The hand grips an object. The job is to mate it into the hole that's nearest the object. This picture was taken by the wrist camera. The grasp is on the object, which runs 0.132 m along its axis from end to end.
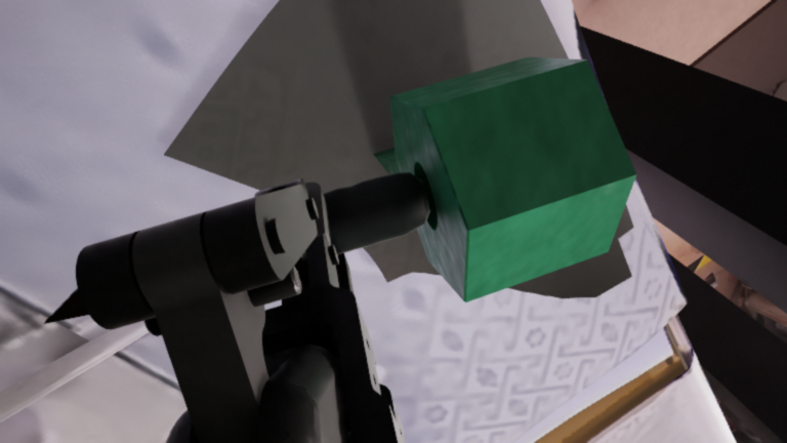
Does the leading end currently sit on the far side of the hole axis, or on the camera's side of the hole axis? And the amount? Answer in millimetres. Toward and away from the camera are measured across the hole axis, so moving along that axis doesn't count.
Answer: 6.2 mm to the camera's side
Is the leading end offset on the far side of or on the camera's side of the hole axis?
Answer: Camera's side
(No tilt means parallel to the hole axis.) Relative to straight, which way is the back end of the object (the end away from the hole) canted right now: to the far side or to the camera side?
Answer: Far side
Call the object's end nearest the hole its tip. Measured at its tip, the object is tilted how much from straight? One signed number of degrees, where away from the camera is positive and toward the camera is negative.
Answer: -7°
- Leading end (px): [426, 197]
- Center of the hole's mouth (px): [425, 196]
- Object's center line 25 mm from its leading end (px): [354, 217]
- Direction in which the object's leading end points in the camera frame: [0.96, -0.27, 0.05]
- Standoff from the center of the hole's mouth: 1.3 mm
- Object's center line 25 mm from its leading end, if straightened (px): [355, 219]
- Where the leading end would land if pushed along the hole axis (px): [429, 195]
